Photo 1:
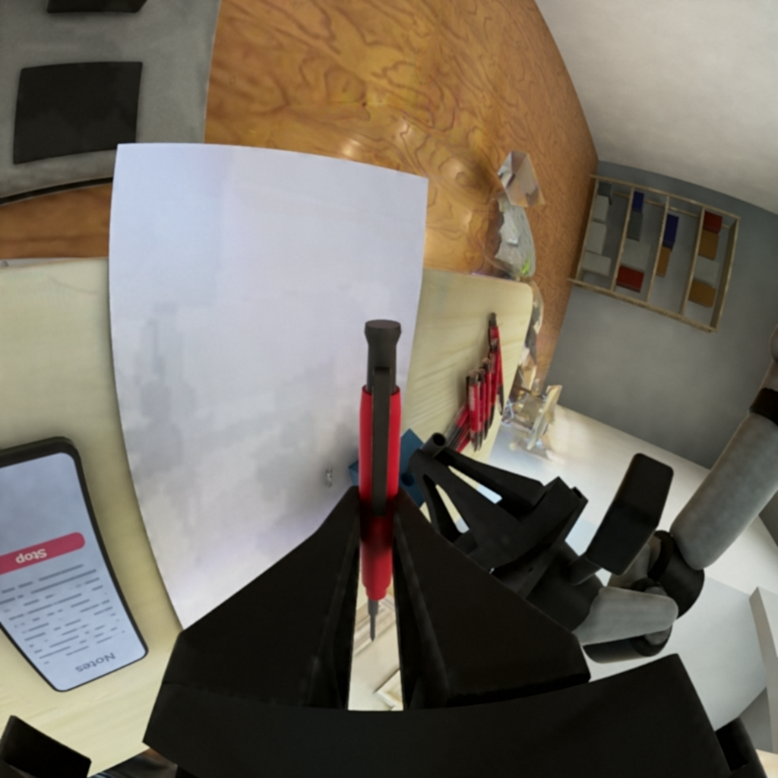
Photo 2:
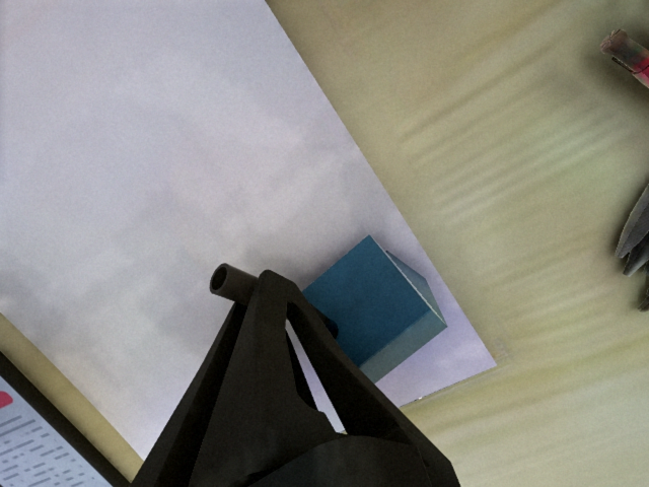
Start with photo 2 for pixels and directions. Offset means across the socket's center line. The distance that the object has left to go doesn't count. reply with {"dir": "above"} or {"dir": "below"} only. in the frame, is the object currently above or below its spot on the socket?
{"dir": "above"}
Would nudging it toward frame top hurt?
Yes
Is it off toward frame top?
Yes
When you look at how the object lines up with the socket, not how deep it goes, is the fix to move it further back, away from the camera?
No
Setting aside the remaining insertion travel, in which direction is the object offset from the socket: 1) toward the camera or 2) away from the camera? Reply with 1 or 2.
2
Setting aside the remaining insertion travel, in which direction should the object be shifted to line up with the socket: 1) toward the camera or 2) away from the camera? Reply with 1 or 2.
1
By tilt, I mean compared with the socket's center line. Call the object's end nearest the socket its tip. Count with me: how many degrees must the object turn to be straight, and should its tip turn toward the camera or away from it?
11 degrees, away from the camera.
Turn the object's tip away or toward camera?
away
